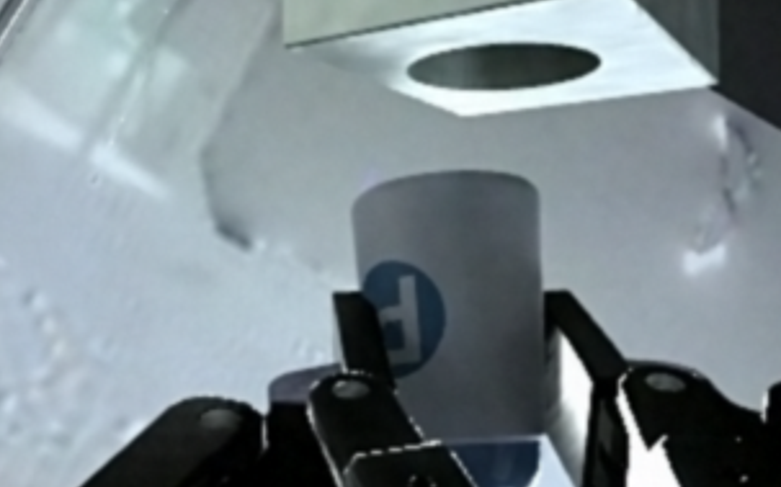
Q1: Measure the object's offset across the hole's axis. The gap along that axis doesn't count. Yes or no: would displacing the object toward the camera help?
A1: No

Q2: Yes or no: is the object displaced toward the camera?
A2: Yes

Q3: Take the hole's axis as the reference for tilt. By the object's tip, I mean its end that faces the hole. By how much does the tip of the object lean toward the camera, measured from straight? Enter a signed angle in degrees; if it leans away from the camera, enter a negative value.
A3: -8°

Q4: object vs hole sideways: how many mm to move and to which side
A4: 10.9 mm, right

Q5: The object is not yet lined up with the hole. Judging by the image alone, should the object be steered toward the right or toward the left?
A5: Toward the right

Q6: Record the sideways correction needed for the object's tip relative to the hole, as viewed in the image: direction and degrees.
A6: Right, 4°
